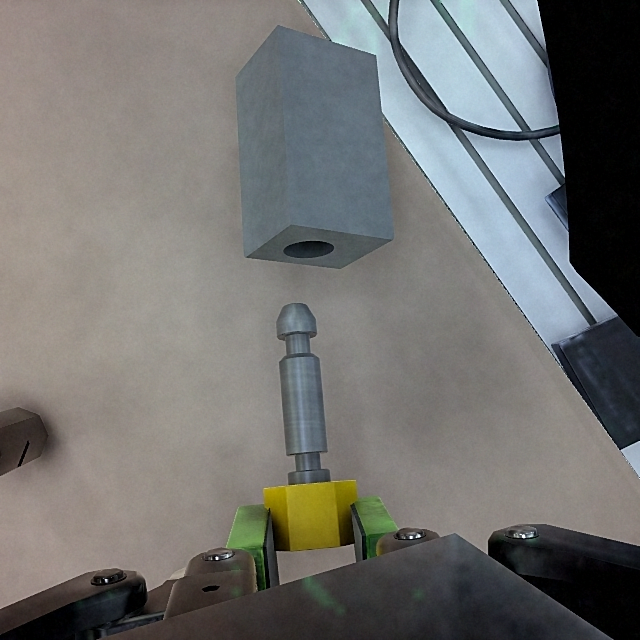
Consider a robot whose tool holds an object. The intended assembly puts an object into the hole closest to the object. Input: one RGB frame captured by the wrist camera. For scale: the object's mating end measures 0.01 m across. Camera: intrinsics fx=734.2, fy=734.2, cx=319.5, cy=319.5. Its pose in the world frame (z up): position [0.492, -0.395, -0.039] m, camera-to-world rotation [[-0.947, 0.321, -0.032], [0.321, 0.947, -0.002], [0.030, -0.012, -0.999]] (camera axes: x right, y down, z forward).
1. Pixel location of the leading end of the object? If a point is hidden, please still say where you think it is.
(294, 305)
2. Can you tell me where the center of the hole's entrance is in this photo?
(308, 249)
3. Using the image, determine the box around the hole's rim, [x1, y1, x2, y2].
[283, 240, 334, 258]
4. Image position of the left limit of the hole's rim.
(283, 251)
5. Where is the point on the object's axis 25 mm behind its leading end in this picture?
(303, 407)
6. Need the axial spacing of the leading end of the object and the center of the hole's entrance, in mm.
13.3
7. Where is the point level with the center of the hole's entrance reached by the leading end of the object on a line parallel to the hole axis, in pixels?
(291, 254)
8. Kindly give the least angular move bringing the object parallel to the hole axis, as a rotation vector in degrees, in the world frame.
[1, 0, -1]
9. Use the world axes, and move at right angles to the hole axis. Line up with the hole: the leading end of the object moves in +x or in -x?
-x
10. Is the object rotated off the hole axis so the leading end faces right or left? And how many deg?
1° left
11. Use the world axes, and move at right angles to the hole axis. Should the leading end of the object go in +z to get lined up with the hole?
Yes
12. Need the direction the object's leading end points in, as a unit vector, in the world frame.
[-0.23, -0.95, -0.22]
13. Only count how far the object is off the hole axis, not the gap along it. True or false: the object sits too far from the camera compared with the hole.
True
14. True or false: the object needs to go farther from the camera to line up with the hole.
False
